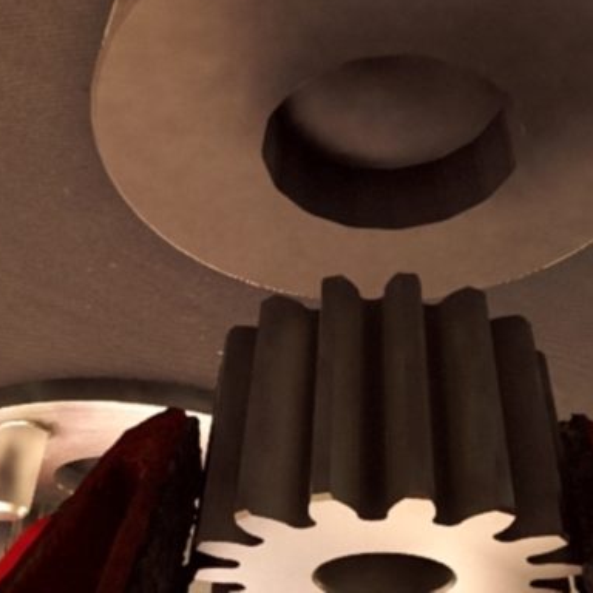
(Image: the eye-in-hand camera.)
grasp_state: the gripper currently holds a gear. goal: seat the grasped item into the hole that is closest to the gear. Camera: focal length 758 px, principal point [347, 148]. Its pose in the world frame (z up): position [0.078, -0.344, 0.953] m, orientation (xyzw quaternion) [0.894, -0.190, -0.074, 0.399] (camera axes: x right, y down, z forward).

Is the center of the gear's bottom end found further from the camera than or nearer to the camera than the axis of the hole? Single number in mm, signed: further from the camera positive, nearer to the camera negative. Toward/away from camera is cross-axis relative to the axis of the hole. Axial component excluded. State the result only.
-1

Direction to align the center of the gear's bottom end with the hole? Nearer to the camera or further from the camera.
Further

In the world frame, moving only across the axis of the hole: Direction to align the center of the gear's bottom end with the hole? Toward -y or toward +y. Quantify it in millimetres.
-y, 2 mm

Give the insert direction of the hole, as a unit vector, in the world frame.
[0.00, 0.00, -1.00]

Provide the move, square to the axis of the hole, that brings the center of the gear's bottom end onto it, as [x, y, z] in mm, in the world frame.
[3.1, -2.5, 0.0]

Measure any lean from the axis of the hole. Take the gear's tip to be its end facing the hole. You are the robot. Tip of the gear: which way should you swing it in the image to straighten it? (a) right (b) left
b

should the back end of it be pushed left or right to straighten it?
right

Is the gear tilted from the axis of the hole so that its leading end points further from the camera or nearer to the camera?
Further

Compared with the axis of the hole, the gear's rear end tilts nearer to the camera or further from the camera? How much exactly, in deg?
Nearer, 5°

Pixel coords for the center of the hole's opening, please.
[392, 153]

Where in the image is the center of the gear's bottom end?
[381, 370]

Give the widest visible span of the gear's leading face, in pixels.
324 px

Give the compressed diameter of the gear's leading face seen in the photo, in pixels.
175 px

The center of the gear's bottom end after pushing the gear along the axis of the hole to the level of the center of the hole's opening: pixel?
[369, 149]

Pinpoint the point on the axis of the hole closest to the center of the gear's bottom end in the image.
[409, 373]
